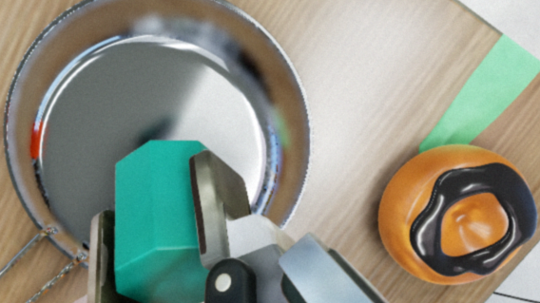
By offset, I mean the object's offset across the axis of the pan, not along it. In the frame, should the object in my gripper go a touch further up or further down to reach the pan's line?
up

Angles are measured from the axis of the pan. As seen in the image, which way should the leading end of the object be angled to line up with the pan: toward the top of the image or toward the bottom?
bottom

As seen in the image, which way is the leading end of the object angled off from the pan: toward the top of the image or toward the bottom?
top

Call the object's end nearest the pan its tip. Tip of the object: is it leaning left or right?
Left.

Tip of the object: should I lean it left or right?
Right.

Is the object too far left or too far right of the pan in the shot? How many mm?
Right, 7.2 mm

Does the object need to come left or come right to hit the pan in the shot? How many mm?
Left, 7.2 mm
